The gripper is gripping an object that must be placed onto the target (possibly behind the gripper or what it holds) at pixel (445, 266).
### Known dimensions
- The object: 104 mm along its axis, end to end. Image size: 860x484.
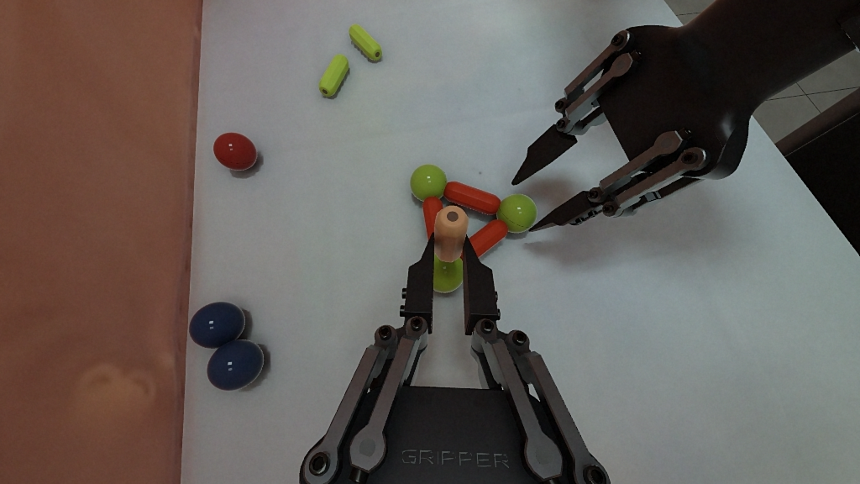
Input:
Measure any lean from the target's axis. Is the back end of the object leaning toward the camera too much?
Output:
No

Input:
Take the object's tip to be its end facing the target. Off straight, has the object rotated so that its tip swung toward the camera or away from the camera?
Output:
Toward the camera

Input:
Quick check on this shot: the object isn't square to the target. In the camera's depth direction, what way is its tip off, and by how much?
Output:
Toward the camera, 4°

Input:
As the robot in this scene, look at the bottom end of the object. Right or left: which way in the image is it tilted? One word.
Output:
right

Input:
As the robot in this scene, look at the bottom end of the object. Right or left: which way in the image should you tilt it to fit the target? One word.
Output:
left
